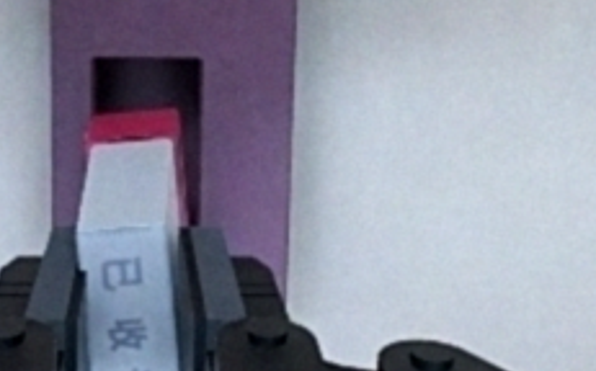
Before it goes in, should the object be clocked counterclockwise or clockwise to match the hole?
clockwise

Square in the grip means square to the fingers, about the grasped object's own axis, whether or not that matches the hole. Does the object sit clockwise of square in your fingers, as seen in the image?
No

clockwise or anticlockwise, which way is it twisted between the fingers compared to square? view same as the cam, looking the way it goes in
anticlockwise

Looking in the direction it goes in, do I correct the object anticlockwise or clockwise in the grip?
clockwise

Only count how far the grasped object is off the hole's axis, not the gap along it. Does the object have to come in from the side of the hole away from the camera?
Yes

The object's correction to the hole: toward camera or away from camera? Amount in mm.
Toward camera, 7 mm.

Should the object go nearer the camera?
Yes
